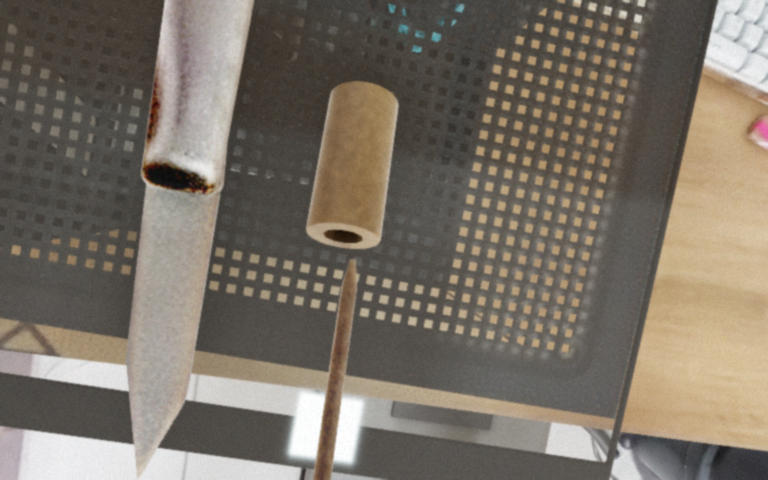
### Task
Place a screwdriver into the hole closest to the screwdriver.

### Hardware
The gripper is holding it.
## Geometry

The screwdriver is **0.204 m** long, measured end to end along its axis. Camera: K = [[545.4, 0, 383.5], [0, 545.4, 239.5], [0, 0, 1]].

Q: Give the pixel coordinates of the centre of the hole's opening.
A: (343, 236)
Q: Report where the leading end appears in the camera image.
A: (353, 260)
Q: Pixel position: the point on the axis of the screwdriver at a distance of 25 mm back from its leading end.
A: (339, 349)
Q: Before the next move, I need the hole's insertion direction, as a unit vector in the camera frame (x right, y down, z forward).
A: [0.12, -0.94, 0.33]
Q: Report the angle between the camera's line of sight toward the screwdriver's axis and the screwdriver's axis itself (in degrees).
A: 66.3
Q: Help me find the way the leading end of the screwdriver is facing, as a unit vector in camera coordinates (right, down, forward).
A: [0.11, -0.89, 0.44]
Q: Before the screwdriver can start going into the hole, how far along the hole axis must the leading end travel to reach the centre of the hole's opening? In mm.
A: 2.1 mm
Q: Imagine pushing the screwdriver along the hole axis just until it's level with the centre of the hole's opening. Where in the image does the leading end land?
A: (354, 252)
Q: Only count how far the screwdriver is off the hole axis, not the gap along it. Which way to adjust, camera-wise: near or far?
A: Near.
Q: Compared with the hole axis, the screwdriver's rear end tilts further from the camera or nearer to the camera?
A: Nearer
